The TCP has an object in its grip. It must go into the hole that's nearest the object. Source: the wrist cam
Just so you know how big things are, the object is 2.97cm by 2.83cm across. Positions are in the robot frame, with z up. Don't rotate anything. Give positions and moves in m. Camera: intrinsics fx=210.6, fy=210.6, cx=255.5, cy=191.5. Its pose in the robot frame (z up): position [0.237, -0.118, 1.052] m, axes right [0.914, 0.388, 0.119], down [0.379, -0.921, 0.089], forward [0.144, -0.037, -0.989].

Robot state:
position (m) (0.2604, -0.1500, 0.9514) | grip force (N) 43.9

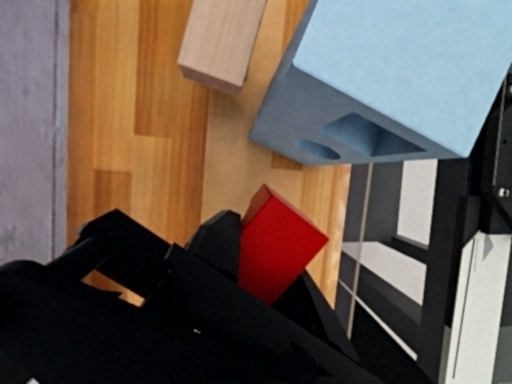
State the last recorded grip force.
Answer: 43.9 N
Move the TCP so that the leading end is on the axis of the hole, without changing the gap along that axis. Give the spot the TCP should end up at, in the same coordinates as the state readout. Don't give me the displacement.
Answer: (0.2746, -0.1500, 0.9570)
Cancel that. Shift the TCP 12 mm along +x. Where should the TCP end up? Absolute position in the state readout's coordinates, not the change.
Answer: (0.2724, -0.1500, 0.9514)
